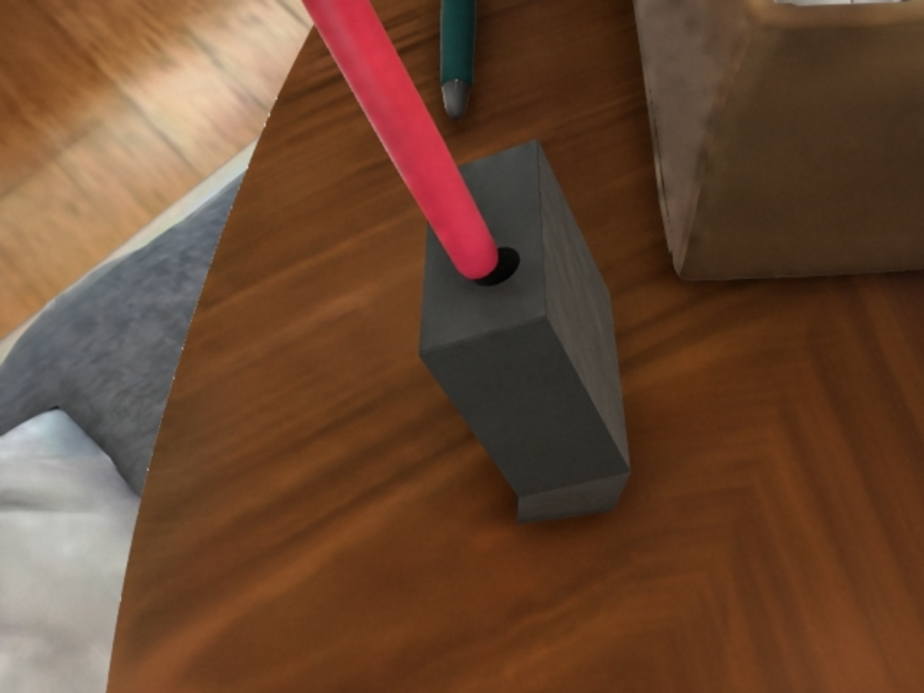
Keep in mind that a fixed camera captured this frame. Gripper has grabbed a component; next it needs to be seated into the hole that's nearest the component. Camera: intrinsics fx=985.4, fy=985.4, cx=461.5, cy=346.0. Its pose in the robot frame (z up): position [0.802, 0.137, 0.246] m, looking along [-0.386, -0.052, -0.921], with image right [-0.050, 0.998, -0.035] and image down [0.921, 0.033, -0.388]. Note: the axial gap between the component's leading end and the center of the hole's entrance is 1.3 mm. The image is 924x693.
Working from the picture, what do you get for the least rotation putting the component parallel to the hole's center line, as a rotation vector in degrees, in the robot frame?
[1, 0, 0]
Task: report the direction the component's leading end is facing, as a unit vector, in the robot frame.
[0.30, 0.37, -0.88]
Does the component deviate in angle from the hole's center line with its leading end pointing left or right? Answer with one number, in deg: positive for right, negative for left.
-1
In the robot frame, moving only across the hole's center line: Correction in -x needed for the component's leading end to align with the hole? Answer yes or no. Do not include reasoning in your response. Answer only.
yes
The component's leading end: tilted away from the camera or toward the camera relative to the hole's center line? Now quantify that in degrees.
0 degrees
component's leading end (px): [482, 267]
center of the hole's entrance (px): [495, 266]
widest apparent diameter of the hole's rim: 53 px
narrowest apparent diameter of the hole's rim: 33 px
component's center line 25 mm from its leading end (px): [429, 172]
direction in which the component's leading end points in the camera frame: [0.39, 0.63, 0.67]
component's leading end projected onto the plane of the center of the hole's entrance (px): [484, 272]
